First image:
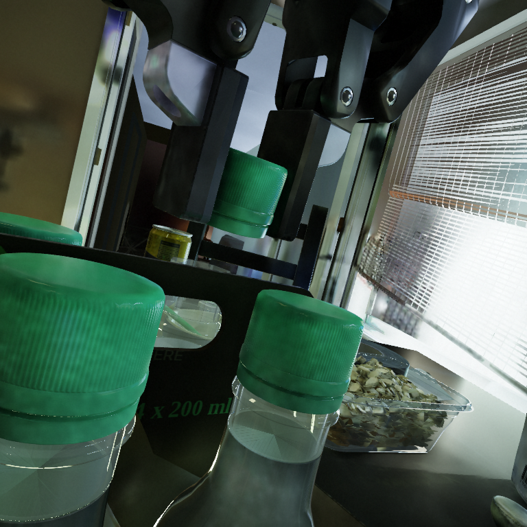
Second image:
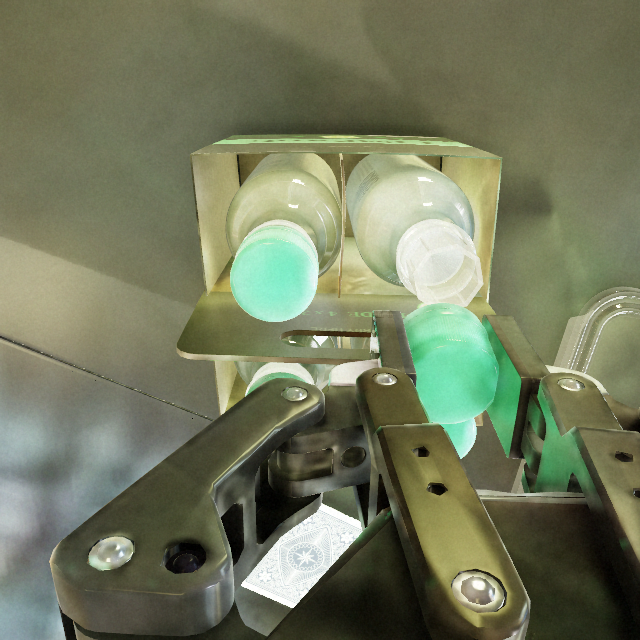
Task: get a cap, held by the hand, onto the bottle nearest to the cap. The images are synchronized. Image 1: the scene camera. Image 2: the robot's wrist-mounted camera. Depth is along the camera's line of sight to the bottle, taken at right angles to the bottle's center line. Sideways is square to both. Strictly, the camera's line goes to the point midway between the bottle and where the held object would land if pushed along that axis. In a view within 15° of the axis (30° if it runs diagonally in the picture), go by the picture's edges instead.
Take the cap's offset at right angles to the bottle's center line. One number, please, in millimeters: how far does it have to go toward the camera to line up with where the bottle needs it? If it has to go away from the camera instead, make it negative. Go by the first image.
-14.2 mm
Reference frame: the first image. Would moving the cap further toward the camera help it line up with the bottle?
No
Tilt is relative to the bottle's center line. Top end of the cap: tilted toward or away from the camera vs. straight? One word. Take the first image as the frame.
toward
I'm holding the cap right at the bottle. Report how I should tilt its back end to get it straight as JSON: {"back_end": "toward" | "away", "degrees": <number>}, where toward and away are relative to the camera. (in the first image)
{"back_end": "away", "degrees": 9}
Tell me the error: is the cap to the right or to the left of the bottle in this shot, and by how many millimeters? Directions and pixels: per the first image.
To the right, 3.3 millimeters
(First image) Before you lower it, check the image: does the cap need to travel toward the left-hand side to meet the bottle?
Yes
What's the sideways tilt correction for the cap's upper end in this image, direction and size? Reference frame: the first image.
Left, 3°
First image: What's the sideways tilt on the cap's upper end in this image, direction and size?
Right, 3°
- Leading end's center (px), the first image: [223, 222]
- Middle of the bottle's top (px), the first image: [201, 265]
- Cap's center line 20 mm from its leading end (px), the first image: [245, 156]
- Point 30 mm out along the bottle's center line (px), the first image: [225, 176]
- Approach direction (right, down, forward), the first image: [-0.26, 0.96, 0.08]
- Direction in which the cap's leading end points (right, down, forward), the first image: [-0.33, 0.92, 0.22]
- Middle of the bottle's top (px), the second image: [448, 278]
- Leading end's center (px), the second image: [438, 342]
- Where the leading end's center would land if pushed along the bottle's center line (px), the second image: [429, 322]
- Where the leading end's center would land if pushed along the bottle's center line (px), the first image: [210, 273]
